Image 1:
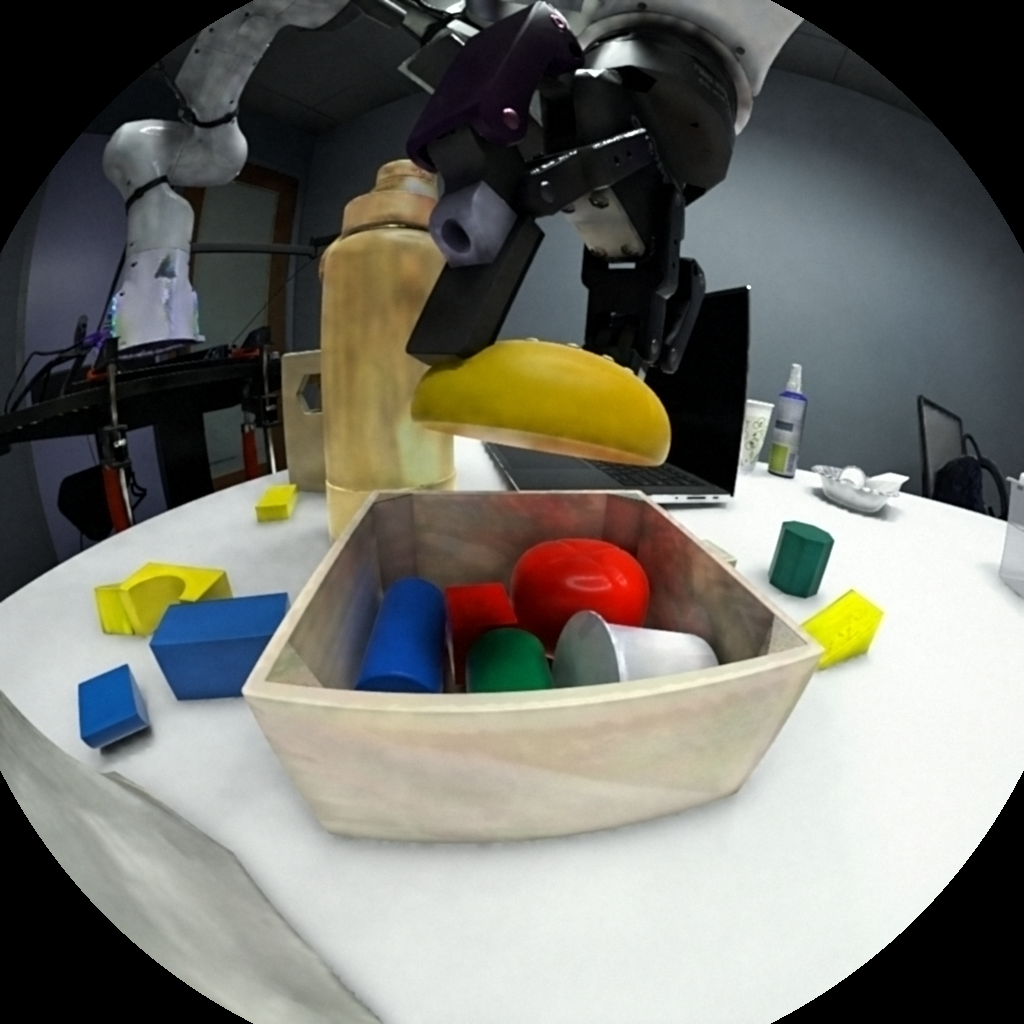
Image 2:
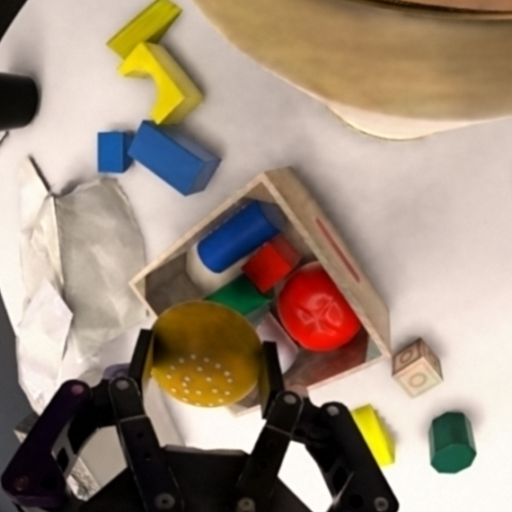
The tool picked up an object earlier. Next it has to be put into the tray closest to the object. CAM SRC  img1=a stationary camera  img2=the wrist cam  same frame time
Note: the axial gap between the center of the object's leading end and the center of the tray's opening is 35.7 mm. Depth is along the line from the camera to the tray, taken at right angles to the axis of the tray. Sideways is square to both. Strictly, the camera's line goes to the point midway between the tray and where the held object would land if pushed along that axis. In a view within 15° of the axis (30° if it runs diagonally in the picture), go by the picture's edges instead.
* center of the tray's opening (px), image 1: [533, 549]
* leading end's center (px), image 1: [537, 444]
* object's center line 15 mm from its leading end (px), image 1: [546, 388]
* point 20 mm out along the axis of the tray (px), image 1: [536, 488]
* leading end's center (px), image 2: [205, 351]
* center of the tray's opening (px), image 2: [247, 318]
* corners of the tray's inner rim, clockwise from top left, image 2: [133, 284], [263, 179], [382, 354], [235, 414]
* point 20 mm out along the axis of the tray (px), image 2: [235, 333]
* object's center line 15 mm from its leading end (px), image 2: [200, 366]
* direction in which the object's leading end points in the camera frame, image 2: [0.10, -0.34, 0.94]
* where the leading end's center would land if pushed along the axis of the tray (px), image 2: [229, 322]
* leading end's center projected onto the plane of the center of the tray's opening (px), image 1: [529, 568]

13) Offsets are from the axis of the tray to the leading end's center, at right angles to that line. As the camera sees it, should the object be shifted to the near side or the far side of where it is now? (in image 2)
the near side

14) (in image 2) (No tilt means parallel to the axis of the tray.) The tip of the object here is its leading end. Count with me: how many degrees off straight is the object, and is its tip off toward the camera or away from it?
9 degrees, away from the camera.

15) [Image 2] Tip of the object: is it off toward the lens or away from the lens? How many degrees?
Away from the lens, 9°

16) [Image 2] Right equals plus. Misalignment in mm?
-6.7 mm

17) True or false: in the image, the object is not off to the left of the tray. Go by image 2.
False

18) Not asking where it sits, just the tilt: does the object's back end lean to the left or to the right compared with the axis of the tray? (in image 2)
right

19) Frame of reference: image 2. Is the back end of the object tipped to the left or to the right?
right
